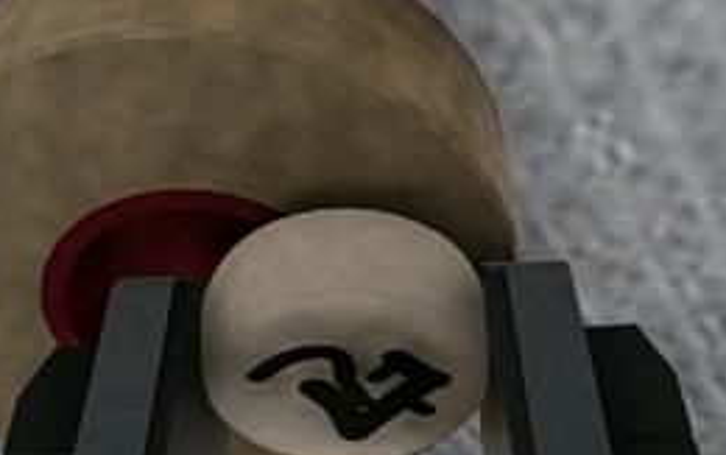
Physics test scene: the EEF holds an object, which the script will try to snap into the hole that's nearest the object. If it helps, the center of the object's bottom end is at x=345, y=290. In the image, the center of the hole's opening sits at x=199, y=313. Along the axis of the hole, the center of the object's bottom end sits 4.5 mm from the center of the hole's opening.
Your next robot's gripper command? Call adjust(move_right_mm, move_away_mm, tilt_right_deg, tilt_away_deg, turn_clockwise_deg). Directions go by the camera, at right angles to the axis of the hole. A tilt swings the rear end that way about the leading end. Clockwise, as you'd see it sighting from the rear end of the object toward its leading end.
adjust(-13.2, 9.1, -2, -8, 0)

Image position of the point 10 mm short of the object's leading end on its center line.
x=344, y=384

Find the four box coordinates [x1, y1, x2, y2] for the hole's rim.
[63, 208, 334, 403]

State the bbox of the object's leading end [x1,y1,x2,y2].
[212, 199, 478, 367]

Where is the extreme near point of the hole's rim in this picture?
x=204, y=209

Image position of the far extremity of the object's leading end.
x=331, y=366

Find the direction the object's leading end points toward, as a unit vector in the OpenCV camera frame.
[0.02, -0.74, 0.67]

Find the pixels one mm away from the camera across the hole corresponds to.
7.3

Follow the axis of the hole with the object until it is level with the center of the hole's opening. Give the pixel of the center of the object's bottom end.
x=346, y=257
